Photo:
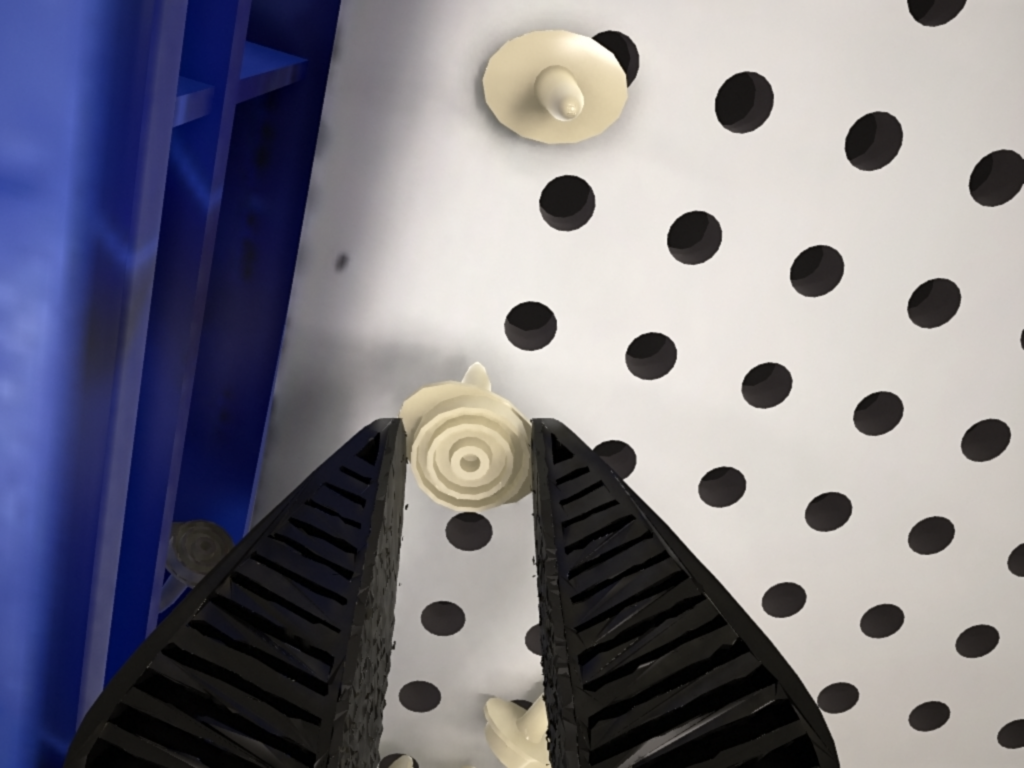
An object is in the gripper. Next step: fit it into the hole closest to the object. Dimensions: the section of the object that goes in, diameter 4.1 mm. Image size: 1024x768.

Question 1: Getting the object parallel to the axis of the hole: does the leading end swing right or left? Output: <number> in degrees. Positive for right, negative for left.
-0.3
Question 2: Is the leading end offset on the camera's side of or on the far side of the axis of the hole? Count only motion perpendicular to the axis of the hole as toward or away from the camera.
far side
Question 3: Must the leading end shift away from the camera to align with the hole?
no
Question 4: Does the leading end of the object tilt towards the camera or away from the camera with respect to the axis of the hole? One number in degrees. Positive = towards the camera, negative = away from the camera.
-1.3
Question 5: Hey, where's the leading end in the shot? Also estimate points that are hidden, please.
[477, 361]
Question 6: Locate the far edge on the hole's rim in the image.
[531, 351]
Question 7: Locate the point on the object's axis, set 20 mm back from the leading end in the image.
[474, 407]
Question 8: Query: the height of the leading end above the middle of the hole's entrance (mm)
9
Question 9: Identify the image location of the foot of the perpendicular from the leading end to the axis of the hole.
[532, 343]
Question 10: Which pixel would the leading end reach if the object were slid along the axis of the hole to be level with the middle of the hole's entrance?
[478, 343]
